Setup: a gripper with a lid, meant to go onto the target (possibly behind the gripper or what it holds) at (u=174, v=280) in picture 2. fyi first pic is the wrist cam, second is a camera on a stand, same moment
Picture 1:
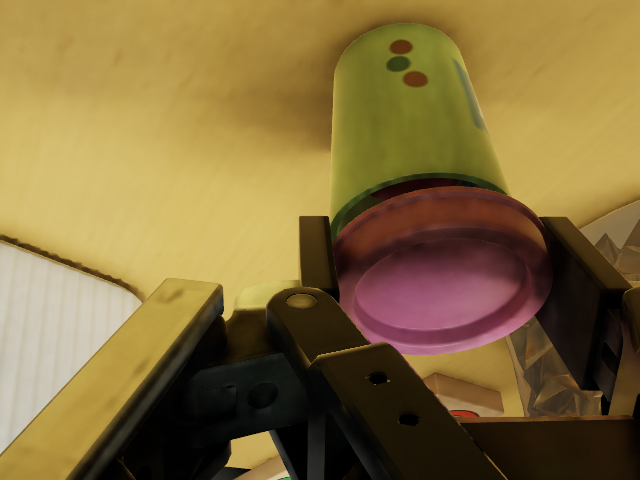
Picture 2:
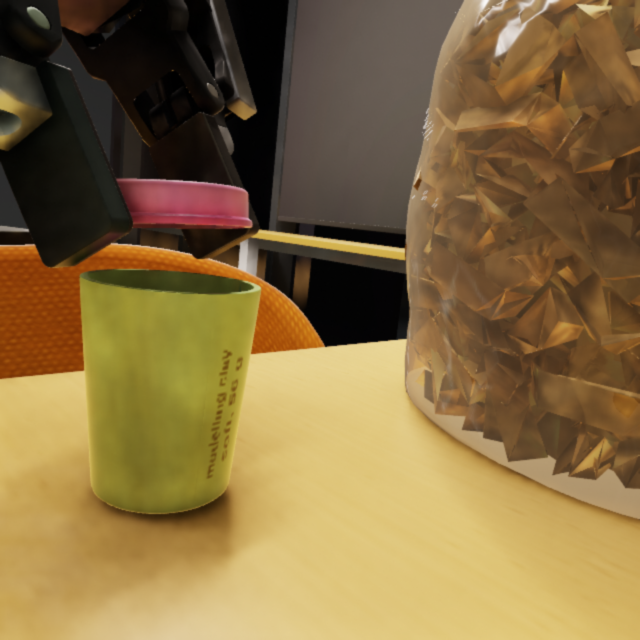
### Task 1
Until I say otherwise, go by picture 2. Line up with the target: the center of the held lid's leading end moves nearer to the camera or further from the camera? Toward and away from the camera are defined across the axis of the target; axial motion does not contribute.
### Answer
nearer

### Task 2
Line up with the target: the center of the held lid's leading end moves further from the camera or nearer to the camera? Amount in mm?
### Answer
nearer, 4.5 mm

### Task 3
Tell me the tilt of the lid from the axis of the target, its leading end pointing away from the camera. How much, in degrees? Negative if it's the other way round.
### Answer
-3.3

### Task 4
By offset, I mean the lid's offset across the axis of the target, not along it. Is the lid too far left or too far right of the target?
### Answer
left

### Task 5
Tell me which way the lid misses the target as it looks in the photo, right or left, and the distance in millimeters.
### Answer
Left, 5.1 millimeters
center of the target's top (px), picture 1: [422, 233]
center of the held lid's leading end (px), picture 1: [435, 263]
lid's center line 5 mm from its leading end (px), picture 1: [438, 281]
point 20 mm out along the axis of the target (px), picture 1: [433, 306]
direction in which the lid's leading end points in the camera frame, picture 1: [-0.04, -0.76, 0.65]
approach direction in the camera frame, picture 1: [-0.04, -0.82, 0.57]
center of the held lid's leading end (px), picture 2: [156, 226]
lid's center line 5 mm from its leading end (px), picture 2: [156, 206]
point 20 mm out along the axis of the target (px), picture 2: [178, 201]
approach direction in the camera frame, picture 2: [-0.10, 0.98, 0.17]
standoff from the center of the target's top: 13.1 mm
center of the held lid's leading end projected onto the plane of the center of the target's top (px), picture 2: [154, 276]
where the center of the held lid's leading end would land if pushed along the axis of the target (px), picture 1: [427, 216]

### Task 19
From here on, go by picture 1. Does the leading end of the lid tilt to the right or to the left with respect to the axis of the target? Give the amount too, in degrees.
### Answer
left, 1.0°

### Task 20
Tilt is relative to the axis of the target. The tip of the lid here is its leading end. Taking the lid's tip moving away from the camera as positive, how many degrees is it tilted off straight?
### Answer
5.6°
